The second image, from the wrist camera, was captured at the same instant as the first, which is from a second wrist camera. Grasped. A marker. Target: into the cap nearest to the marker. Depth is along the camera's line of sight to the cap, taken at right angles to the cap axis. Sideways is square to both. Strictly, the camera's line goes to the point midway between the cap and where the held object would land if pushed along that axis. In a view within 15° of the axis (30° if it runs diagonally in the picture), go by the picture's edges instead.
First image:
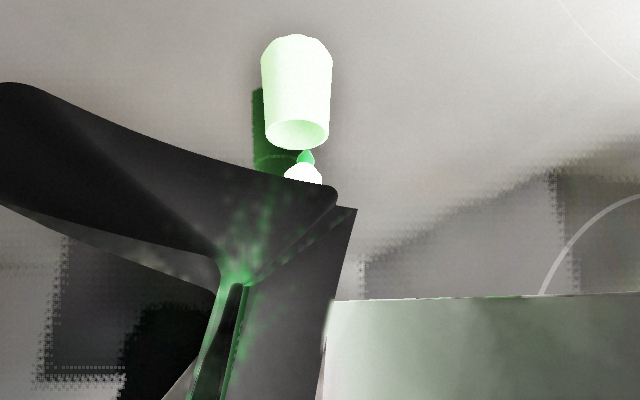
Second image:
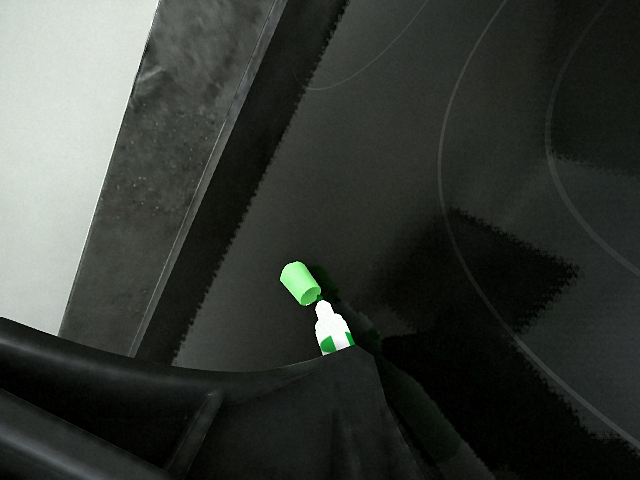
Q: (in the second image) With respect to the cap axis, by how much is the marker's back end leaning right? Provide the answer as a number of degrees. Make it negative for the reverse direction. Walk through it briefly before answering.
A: Leading end at (318, 295)
30 mm back along its center line: (335, 340)
If it were straight, that would be at (348, 333)
The difference has a component of 15.0 px left
At about 1.93 px/mm, that's 15.0 / 1.93 = 7.8 mm
Its back end leans asin(7.8 / 30) = 15° that way, so its leading end points right
Final answer: -15
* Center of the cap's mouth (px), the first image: (297, 135)
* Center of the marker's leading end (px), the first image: (307, 150)
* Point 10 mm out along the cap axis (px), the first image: (297, 171)
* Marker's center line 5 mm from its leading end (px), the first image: (304, 165)
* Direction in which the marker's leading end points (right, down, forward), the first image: [0.09, -0.81, 0.58]
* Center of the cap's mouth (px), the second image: (310, 296)
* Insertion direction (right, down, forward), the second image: [-0.55, -0.53, 0.65]
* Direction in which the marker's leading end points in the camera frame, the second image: [-0.30, -0.63, 0.72]
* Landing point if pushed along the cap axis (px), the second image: (315, 292)
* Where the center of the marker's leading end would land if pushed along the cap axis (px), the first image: (306, 141)
